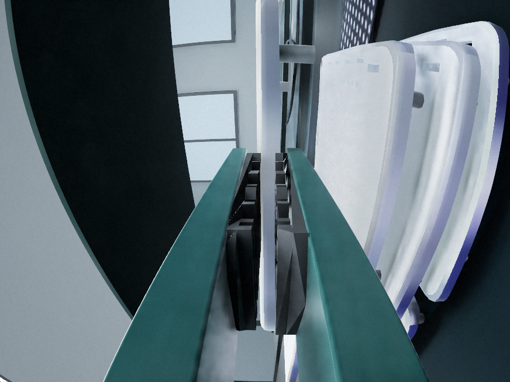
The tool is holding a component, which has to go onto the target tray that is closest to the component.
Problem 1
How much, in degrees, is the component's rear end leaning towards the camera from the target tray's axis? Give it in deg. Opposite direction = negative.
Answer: +1
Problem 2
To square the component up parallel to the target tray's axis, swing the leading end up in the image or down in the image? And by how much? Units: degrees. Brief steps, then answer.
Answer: Leading end at (297, 158)
10 mm back along its center line: (276, 158)
If it were straight, that would be at (276, 158)
The difference has a component of 0.3 px down in the image
At about 2.07 px/mm, that's 0.3 / 2.07 = 0.1 mm
Its rear end leans asin(0.1 / 10) = 1° that way, so its leading end points up in the image
Answer: Down, 1 degree
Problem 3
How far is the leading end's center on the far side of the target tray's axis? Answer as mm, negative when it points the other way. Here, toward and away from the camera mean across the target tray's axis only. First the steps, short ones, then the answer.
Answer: Leading end at (297, 158), target tray at (334, 158)
Gap along the axis ≈ 21.3 mm
Pushed straight on, it lands at (339, 160)
Its miss has a component of 5.0 px towards the camera
Scale that way ≈ 0.5 px/mm
Offset = 5.0 / 0.5 = 10.0 mm
Answer: -10.0
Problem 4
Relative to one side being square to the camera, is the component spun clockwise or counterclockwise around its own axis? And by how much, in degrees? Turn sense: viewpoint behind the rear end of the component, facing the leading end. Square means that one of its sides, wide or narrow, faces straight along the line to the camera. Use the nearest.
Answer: Clockwise, 8 degrees
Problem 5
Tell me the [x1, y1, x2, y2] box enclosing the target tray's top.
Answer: [310, 37, 401, 325]
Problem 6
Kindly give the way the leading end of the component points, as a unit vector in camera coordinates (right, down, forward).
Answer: [1.00, -0.01, 0.00]
